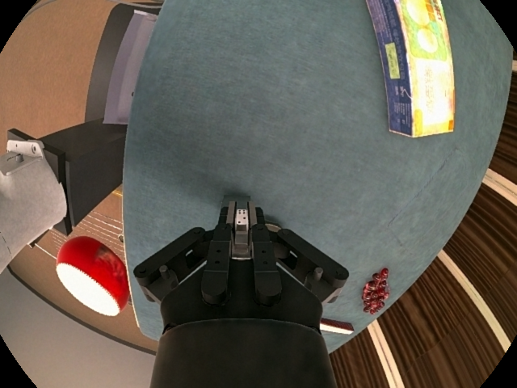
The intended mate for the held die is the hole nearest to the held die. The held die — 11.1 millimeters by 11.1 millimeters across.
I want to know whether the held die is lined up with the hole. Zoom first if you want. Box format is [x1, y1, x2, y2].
[170, 180, 270, 280]
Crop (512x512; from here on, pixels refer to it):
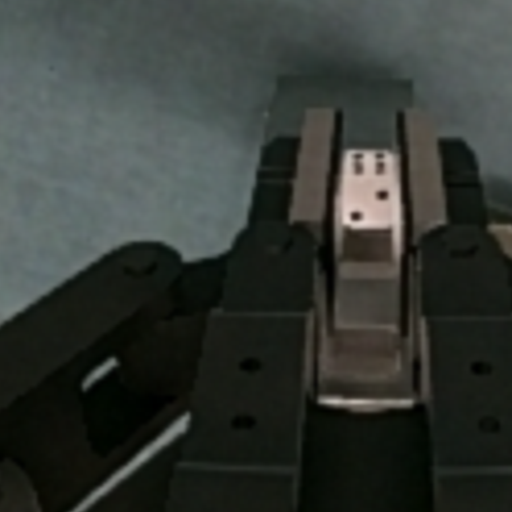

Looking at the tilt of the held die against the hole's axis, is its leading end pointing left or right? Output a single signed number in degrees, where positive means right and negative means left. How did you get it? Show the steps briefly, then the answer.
Leading end at [368, 214]
10 mm back along its center line: [369, 168]
If it were straight, that would be at [369, 168]
The difference has a component of 0.6 px left
At about 5.57 px/mm, that's 0.6 / 5.57 = 0.1 mm
Its tail end leans asin(0.1 / 10) = 1° that way, so its leading end points right
So: +1

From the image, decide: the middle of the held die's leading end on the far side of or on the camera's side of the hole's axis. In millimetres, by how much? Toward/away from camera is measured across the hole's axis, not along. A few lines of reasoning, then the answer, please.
Leading end at [368, 214], hole at [364, 254]
Gap along the axis ≈ 11.1 mm
Pushed straight in, it lands at [367, 262]
Its miss has a component of 8.0 px towards the camera
Scale that way ≈ 3.16 px/mm
Offset = 8.0 / 3.16 = 2.5 mm
So: 2.5 mm to the camera's side

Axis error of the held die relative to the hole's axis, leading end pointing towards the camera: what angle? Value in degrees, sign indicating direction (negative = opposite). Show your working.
If it were straight, the held die would be seen about 55° from end-on
It's seen about 56° from end-on
Its tail end leans 56 - 55 = 1° away from the camera, so its leading end points towards the camera
So: +1

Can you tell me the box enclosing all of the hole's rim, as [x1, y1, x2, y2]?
[330, 234, 397, 275]

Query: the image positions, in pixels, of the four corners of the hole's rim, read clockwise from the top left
[333, 234], [397, 236], [397, 275], [330, 273]

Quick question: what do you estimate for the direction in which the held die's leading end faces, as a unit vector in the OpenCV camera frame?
[-0.06, 0.90, 0.44]
